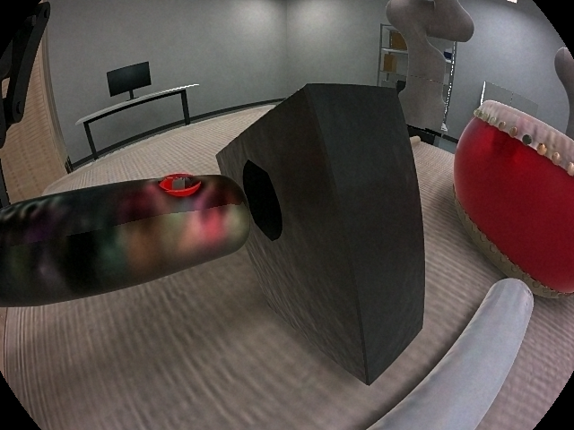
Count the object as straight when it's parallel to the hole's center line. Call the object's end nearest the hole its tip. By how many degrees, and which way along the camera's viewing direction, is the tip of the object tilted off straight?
9° away from the camera
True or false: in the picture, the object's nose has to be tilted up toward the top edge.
True
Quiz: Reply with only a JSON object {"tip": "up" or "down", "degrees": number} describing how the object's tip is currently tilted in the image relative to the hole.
{"tip": "down", "degrees": 7}
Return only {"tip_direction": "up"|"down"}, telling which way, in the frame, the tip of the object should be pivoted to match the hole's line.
{"tip_direction": "up"}
